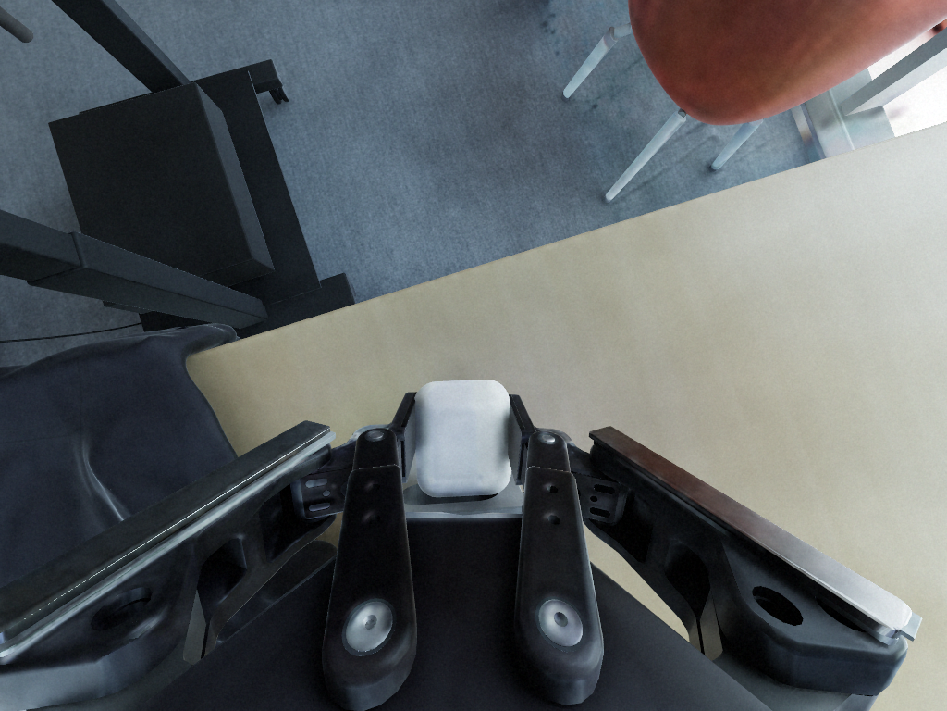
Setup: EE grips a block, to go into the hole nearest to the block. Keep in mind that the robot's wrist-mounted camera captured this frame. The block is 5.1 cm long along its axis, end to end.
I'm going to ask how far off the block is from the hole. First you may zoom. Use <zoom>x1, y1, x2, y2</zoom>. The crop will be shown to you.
<zoom>400, 340, 620, 560</zoom>
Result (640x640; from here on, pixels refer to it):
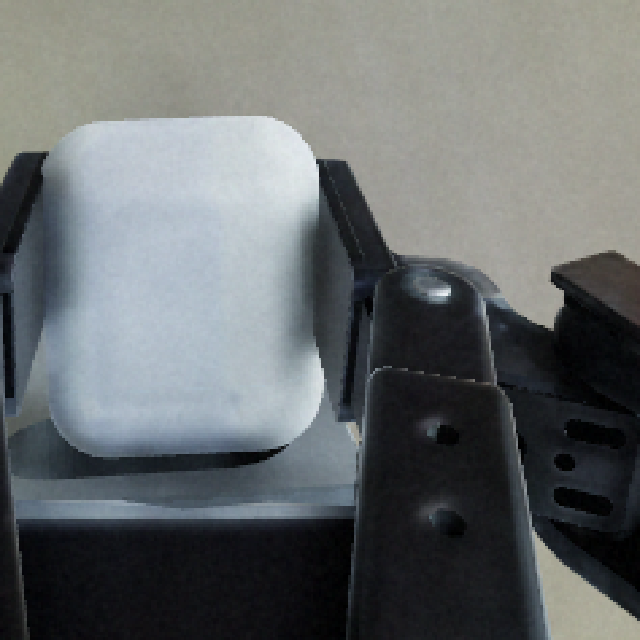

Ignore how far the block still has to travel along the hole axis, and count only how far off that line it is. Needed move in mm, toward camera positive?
-5.6 mm

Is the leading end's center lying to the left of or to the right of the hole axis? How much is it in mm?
6.5 mm right

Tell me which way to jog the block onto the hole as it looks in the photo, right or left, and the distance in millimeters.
Left, 6.5 millimeters

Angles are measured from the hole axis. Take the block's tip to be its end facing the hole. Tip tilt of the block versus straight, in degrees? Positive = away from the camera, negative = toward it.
+9°

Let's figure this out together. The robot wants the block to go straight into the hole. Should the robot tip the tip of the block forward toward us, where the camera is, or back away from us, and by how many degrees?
Forward toward us, 9 degrees.

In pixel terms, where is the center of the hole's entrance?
x=145, y=438

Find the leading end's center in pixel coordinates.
x=186, y=441

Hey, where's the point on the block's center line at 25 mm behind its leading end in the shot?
x=181, y=287

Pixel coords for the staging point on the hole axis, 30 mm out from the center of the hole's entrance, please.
x=136, y=252

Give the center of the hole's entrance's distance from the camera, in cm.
15.5 cm

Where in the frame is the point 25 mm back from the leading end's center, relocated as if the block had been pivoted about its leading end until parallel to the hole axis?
x=178, y=280

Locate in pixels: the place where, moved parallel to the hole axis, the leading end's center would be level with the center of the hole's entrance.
x=187, y=449

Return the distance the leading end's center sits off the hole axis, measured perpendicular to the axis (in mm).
8.6
